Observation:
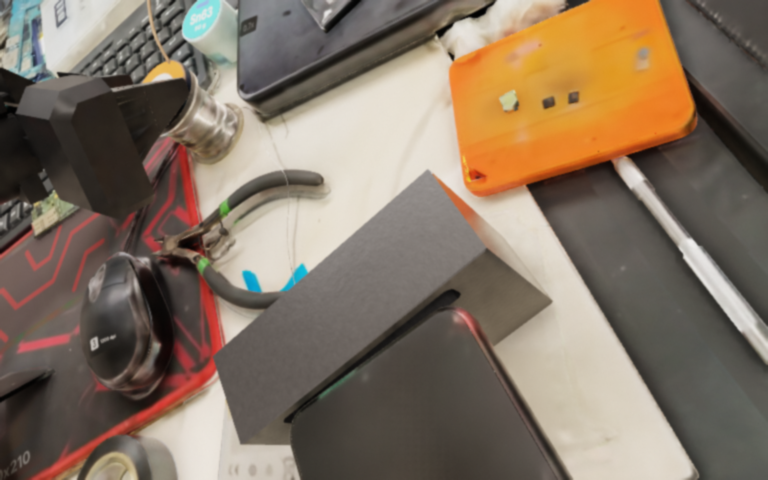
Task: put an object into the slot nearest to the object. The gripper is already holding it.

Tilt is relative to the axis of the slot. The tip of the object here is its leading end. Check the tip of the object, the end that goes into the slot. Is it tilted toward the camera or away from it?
Away from it
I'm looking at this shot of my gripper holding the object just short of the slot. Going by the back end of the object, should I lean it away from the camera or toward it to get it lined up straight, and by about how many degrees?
Away from the camera, 5°
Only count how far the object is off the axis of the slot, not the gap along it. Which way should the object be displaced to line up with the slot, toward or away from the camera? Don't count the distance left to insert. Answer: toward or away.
away
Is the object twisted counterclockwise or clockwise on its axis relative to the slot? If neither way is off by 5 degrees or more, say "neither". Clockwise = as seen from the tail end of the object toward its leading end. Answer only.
neither
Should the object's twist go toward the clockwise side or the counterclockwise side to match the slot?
counterclockwise
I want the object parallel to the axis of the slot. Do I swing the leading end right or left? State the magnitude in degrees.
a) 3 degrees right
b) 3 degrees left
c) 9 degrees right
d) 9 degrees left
b
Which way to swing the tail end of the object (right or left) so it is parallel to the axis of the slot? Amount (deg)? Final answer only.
3 degrees right
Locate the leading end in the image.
(370, 361)
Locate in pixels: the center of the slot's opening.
(369, 360)
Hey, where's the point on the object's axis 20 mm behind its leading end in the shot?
(392, 413)
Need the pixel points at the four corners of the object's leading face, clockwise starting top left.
(290, 413), (444, 300), (455, 307), (304, 416)
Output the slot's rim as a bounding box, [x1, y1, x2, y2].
[283, 289, 459, 423]
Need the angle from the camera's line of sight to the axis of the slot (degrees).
66
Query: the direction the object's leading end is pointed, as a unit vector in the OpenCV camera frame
[-0.37, -0.69, 0.62]
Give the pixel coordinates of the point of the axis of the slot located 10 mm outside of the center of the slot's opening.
(381, 384)
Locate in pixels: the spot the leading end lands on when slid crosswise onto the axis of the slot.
(371, 365)
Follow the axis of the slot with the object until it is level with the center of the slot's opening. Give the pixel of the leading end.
(368, 356)
